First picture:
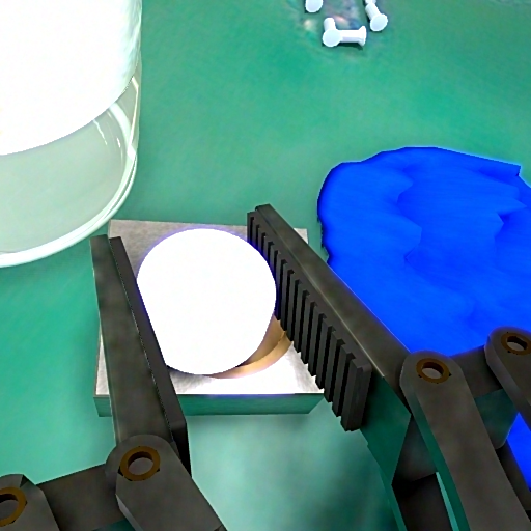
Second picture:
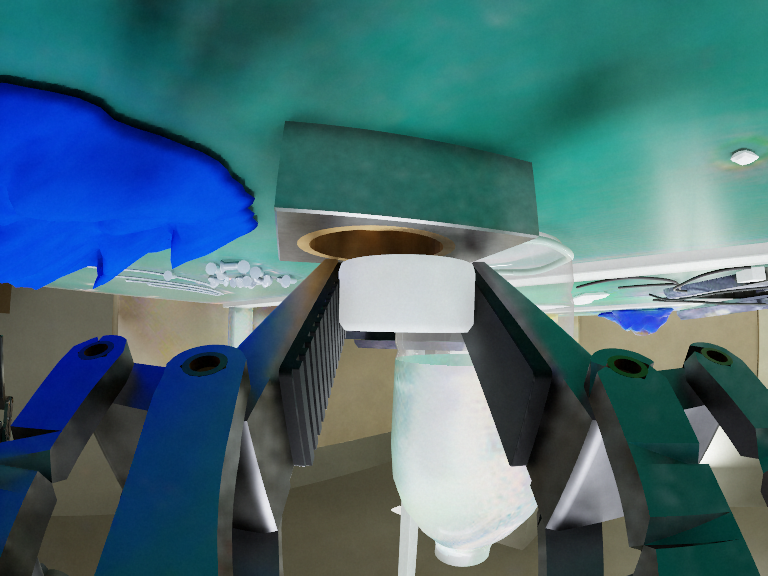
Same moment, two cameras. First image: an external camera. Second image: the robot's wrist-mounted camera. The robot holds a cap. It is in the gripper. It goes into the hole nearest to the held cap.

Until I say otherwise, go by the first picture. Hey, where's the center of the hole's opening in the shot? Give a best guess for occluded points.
[226, 306]
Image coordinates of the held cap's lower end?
[202, 312]
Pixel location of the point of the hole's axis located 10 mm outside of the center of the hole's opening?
[230, 291]
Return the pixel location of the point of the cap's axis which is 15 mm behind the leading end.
[207, 287]
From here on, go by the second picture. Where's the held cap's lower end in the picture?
[407, 267]
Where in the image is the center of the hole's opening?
[376, 248]
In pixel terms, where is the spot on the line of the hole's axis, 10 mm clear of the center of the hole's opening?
[375, 284]
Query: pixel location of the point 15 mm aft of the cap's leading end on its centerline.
[406, 323]
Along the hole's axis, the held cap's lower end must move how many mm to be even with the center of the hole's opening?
5.7 mm
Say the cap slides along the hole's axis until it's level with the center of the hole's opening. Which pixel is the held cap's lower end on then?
[407, 246]
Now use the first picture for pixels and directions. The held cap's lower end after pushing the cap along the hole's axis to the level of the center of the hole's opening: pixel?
[200, 321]
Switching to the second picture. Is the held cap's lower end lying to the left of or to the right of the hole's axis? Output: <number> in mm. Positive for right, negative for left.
+8.4
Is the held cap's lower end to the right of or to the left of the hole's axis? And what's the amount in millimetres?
Right, 8.4 mm
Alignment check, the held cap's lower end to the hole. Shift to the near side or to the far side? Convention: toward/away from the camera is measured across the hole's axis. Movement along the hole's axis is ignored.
Far side
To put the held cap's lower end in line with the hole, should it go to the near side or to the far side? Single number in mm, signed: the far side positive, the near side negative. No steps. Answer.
+2.6
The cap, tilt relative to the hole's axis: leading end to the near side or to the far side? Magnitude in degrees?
Near side, 1°
